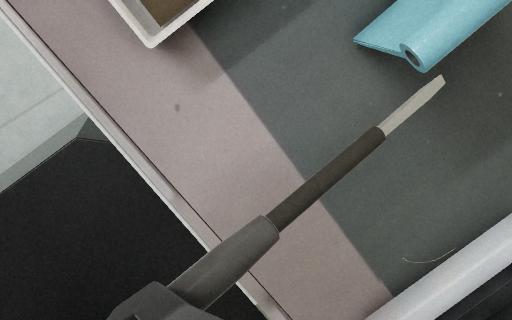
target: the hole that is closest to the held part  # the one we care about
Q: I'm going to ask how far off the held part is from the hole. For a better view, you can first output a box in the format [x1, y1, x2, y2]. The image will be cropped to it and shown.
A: [352, 20, 512, 180]
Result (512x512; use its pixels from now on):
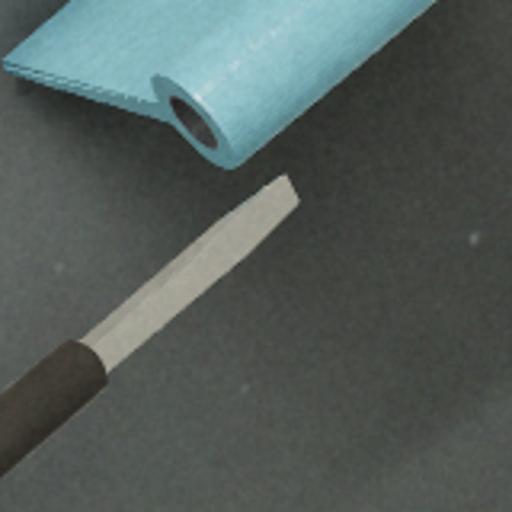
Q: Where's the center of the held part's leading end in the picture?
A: (291, 187)
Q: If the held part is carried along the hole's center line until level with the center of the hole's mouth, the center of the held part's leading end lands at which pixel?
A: (297, 182)
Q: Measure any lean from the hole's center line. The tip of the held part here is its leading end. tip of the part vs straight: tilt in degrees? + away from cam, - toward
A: +17.3°
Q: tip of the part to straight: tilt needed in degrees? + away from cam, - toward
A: -17.3°
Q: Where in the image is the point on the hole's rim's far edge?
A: (186, 129)
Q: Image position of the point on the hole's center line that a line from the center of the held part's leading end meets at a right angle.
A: (187, 127)
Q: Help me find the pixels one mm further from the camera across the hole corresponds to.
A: 2.6
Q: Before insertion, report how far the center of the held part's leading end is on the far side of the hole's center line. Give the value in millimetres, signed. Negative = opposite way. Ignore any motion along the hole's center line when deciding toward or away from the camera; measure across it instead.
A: -13.6
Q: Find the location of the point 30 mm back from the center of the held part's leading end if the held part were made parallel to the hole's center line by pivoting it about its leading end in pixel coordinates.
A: (54, 384)
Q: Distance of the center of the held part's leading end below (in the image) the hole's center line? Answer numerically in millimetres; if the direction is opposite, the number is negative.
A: +11.7
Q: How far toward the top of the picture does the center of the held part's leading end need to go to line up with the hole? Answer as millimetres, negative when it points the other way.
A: +11.7
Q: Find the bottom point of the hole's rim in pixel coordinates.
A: (214, 146)
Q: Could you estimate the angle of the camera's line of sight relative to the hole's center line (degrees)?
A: 74.9°
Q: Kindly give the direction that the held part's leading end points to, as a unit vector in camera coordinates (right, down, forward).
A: [0.76, -0.62, 0.20]
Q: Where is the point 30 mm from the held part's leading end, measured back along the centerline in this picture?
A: (75, 371)
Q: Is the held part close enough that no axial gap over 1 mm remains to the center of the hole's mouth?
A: Yes
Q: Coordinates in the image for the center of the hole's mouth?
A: (193, 122)
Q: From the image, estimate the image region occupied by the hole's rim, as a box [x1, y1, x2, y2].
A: [170, 97, 215, 147]
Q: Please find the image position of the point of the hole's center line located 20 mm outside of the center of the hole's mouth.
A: (48, 243)
